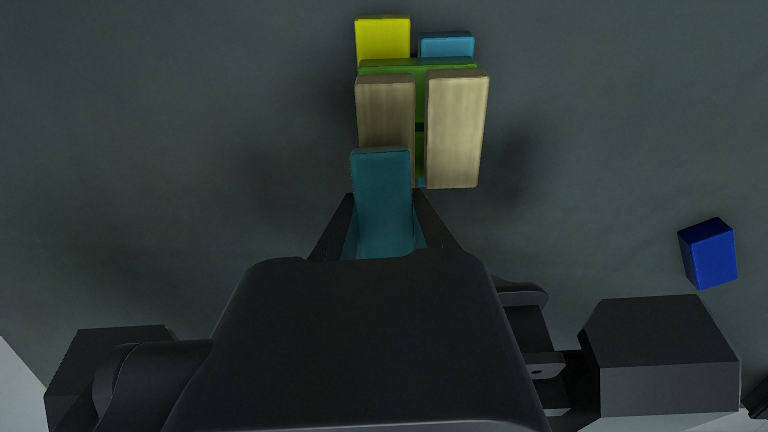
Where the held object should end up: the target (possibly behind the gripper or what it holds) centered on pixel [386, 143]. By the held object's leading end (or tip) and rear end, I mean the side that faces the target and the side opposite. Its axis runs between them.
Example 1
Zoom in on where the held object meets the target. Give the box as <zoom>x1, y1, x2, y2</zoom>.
<zoom>270, 10, 570, 310</zoom>
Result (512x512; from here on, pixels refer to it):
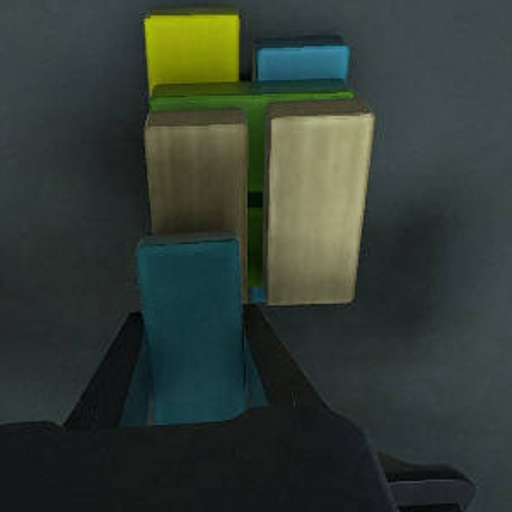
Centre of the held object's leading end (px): (195, 327)
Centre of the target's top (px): (199, 227)
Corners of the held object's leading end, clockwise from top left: (140, 235), (236, 228), (245, 410), (159, 416)
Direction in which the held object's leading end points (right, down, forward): [0.01, -0.36, 0.93]
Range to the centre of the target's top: 17.7 cm
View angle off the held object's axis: 18.9°
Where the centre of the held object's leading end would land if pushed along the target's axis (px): (195, 310)
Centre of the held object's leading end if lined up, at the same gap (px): (199, 243)

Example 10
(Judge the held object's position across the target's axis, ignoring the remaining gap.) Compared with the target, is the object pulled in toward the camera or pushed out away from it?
Pushed out

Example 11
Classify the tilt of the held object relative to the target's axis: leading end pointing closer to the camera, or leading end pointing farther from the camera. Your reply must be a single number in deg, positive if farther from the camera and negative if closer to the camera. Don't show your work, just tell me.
15.6

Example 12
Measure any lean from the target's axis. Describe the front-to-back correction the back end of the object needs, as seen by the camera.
Leaning away from the camera

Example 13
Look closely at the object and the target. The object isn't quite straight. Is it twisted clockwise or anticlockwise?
anticlockwise
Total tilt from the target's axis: 15.6°
